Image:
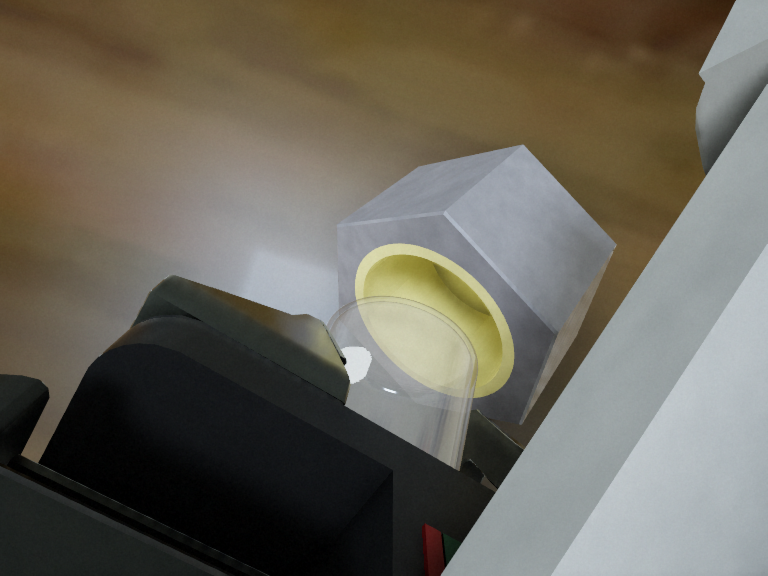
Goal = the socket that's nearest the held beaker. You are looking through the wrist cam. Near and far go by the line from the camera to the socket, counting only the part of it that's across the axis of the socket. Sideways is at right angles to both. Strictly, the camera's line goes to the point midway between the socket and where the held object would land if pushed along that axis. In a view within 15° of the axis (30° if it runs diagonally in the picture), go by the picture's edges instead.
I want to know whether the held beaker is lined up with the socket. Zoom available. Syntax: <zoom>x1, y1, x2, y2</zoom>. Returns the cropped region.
<zoom>220, 180, 520, 480</zoom>
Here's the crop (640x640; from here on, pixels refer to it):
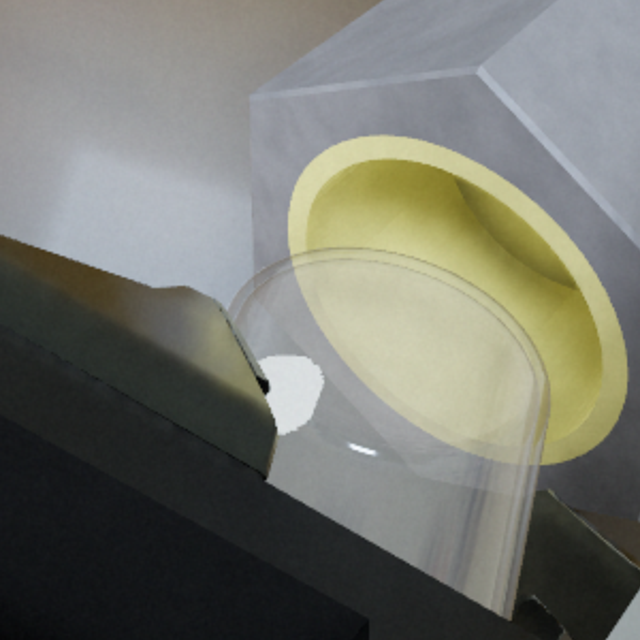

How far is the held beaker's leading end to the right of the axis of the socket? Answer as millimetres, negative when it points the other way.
-1.3

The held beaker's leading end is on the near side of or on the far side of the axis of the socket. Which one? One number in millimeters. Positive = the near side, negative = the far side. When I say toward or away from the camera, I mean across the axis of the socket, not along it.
-3.8

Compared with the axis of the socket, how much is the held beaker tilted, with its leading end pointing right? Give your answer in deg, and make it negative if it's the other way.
-20

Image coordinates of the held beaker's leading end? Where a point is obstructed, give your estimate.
(389, 351)

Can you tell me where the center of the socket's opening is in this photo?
(442, 310)

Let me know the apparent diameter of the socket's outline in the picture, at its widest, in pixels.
352 px

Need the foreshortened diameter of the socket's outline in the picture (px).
216 px

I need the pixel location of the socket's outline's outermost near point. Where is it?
(527, 221)

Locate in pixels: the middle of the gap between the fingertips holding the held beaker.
(355, 434)

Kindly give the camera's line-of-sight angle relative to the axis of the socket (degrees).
52°

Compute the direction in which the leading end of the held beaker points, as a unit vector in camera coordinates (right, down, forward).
[0.27, -0.68, 0.68]

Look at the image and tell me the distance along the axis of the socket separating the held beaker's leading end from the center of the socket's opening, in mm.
7.5 mm

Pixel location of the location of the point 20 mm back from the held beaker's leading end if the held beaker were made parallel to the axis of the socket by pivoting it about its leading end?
(289, 456)
